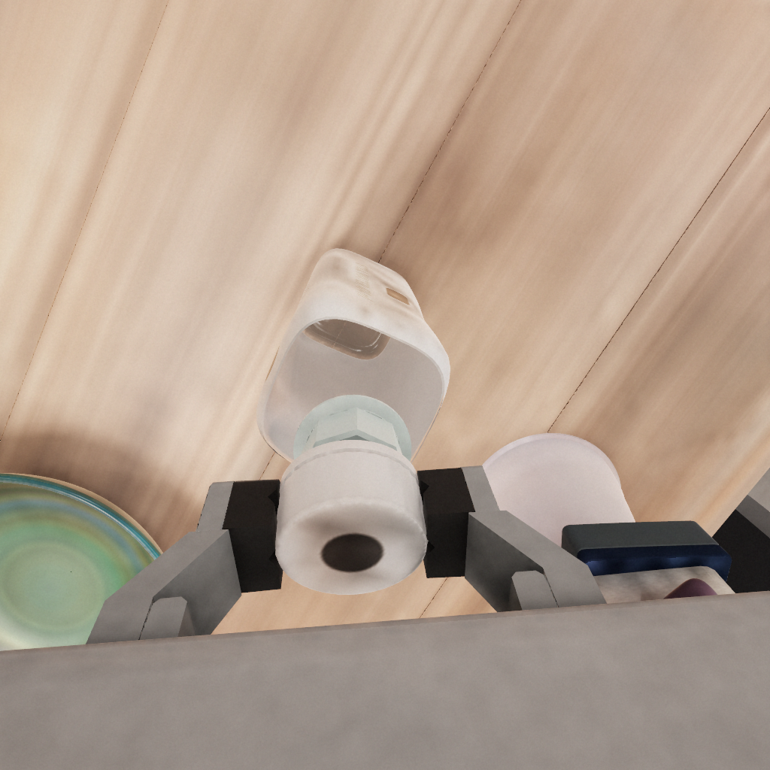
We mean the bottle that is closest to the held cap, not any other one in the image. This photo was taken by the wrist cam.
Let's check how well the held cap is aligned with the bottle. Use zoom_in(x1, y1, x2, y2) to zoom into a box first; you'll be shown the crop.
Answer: zoom_in(230, 370, 480, 620)
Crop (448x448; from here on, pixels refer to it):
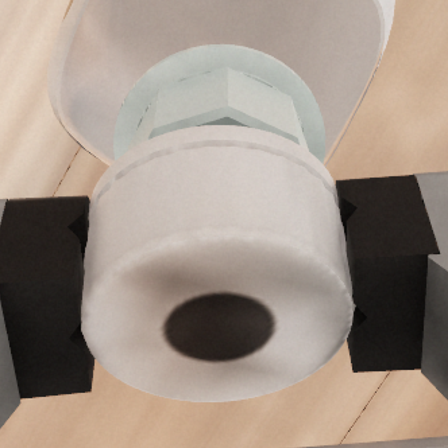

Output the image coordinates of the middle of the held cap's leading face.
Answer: [215, 213]

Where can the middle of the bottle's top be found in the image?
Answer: [220, 196]

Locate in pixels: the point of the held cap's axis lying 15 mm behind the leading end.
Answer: [219, 310]

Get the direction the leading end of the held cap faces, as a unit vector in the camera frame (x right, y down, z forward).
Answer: [-0.08, -0.61, 0.79]

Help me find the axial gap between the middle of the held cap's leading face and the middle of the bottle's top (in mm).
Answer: 5.1 mm

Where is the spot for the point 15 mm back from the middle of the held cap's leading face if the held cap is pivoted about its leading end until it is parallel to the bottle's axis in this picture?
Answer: [214, 279]

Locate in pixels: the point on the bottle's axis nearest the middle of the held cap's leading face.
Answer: [220, 216]

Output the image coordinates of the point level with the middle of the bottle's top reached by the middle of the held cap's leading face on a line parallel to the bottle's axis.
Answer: [215, 194]

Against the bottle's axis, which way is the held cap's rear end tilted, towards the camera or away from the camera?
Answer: away

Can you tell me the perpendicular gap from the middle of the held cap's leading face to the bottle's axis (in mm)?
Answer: 0.8 mm

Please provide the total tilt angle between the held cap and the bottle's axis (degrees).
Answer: 19°
